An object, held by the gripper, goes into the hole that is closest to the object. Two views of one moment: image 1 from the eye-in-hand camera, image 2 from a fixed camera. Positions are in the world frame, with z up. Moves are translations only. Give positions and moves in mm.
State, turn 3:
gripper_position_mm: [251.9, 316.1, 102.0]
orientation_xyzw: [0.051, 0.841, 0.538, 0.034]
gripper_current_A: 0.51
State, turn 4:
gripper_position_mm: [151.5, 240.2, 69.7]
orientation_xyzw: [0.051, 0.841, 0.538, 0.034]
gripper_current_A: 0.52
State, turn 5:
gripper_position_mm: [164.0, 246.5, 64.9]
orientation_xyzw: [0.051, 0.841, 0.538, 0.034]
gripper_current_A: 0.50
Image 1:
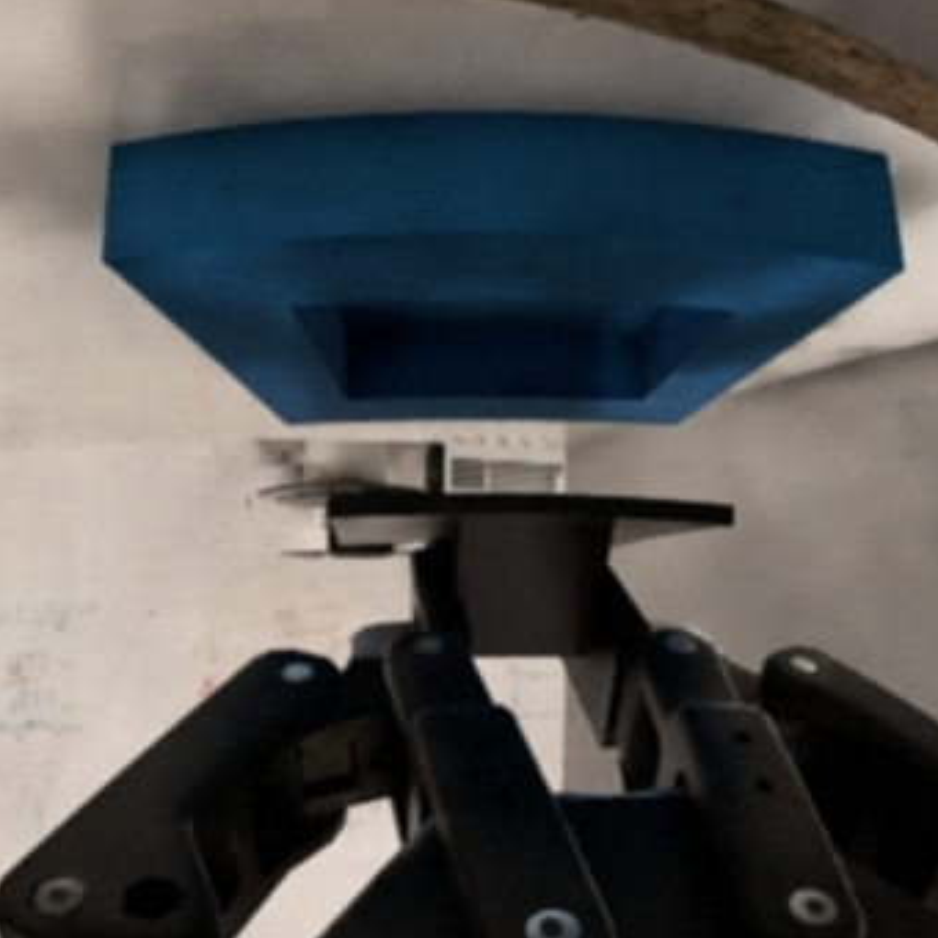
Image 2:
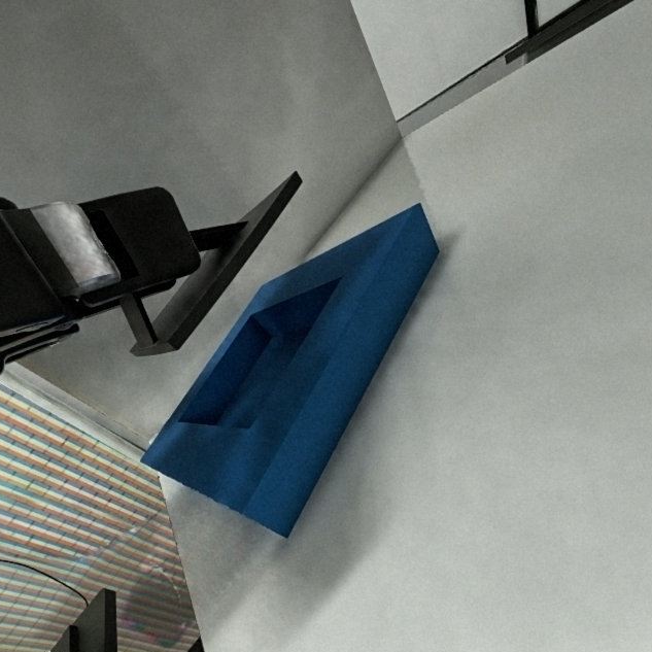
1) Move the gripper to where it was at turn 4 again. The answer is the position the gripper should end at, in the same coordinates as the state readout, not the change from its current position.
[151.5, 240.2, 69.7]
